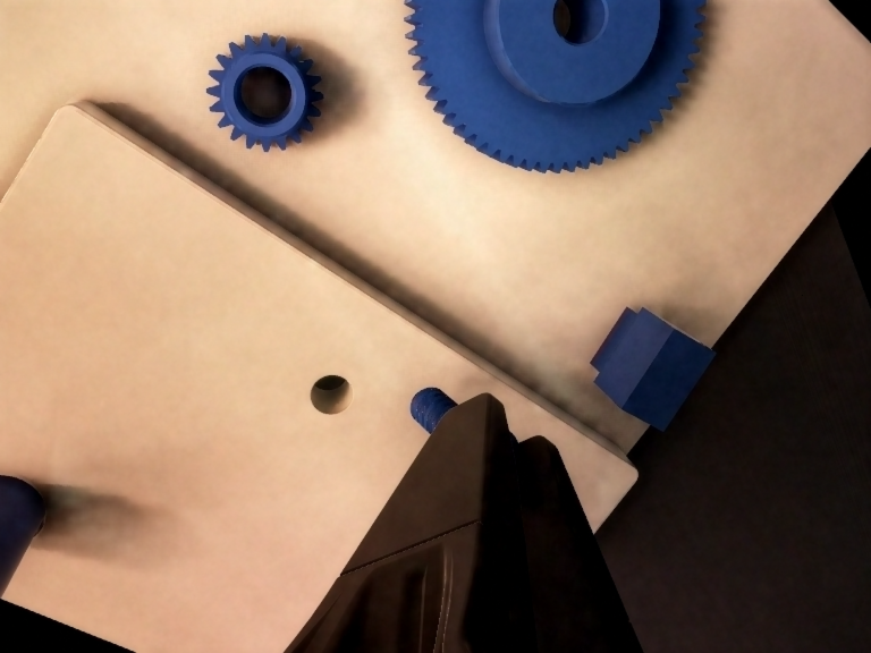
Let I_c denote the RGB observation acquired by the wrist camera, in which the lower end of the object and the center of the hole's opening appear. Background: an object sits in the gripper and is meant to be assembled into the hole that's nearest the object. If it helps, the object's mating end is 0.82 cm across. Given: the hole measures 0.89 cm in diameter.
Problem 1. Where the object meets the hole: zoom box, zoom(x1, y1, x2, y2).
zoom(290, 260, 600, 570)
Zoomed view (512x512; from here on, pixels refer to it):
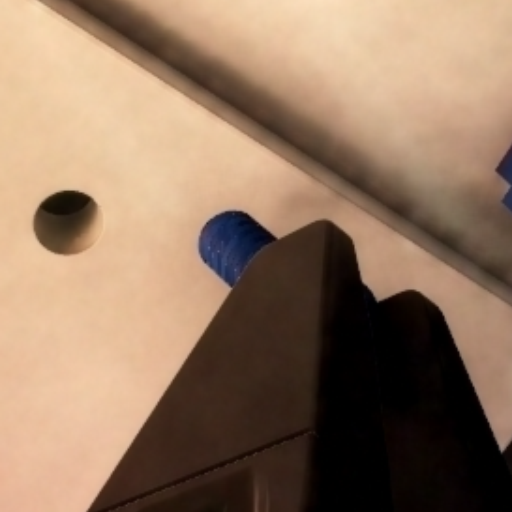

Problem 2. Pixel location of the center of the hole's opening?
[68, 223]

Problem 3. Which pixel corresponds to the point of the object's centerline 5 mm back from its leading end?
[243, 253]

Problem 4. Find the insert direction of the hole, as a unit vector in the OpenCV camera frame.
[-0.18, -0.30, 0.94]

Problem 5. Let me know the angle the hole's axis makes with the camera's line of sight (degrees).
22.5°

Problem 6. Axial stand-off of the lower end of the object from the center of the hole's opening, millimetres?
11.3 mm

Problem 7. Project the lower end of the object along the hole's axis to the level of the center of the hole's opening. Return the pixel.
[212, 205]

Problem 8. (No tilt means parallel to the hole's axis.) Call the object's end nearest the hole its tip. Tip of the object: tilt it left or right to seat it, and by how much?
Right by 13.4°

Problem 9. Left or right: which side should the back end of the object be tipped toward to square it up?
Left

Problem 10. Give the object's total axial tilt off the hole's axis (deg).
13.7°
